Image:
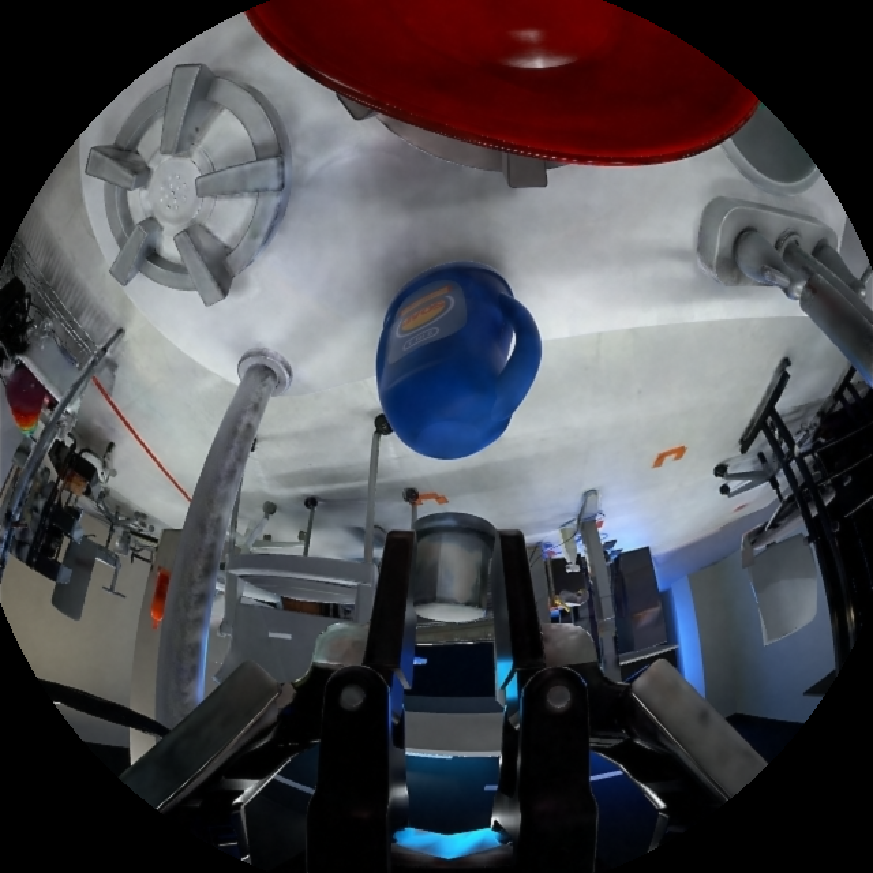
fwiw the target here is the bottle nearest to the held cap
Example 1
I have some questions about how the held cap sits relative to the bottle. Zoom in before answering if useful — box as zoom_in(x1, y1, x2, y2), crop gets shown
zoom_in(310, 390, 620, 700)
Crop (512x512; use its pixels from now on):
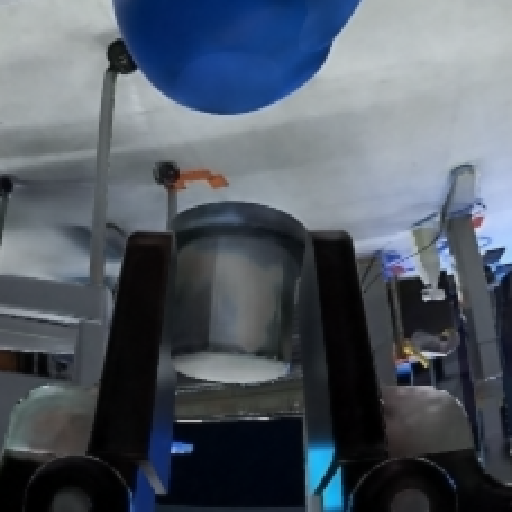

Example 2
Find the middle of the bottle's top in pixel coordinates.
[230, 85]

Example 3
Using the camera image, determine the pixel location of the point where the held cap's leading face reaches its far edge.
[237, 272]

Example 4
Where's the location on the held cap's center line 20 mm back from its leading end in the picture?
[229, 346]

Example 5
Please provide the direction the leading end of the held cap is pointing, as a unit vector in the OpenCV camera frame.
[0.09, -0.68, 0.73]

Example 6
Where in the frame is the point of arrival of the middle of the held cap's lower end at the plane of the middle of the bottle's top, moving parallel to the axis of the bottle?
[231, 80]

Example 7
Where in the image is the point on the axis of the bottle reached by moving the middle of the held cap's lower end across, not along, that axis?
[236, 243]

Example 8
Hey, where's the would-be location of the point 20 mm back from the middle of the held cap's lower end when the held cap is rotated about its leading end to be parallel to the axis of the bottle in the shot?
[240, 351]

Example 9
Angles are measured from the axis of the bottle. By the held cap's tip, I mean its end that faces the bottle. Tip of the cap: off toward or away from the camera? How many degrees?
Away, 10°

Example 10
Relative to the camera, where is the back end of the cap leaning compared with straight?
Toward the camera

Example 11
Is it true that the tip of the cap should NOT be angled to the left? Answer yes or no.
no

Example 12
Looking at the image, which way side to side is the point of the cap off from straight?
Right

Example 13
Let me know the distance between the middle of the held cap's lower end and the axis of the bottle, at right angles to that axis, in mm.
1.6 mm
